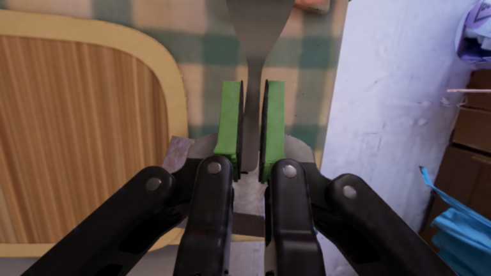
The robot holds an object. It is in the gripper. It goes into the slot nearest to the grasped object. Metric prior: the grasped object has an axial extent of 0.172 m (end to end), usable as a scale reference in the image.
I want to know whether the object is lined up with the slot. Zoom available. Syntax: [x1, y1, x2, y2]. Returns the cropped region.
[200, 120, 300, 220]
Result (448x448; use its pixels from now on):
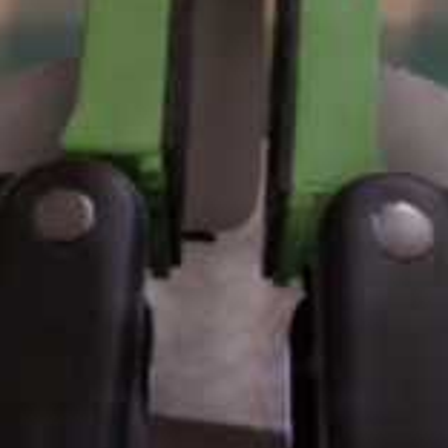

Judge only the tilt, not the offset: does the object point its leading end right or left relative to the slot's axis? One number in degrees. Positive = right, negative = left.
8

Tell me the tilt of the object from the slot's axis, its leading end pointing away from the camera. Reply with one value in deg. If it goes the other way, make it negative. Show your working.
If it were straight, the object would be seen about 36° from end-on
It's seen about 24° from end-on
Its rear end leans 36 - 24 = 12° towards the camera, so its leading end points away from the camera
=> 12

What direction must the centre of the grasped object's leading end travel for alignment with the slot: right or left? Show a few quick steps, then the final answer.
Leading end at (210, 231), slot at (174, 233)
Gap along the axis ≈ 3.2 mm
Pushed straight in, it lands at (206, 240)
Its miss has a component of 32.4 px right
Scale that way ≈ 5.37 px/mm
Offset = 32.4 / 5.37 = 6.0 mm
=> Left

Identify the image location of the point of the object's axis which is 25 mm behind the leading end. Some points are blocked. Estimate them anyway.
(215, 167)

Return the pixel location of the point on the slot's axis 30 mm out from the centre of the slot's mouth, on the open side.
(214, 133)

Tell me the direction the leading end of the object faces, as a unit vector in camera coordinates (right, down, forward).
[-0.03, 0.55, 0.84]

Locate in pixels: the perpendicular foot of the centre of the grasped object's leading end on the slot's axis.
(177, 223)

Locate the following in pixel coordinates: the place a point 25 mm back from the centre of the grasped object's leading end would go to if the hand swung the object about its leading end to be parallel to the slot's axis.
(247, 148)
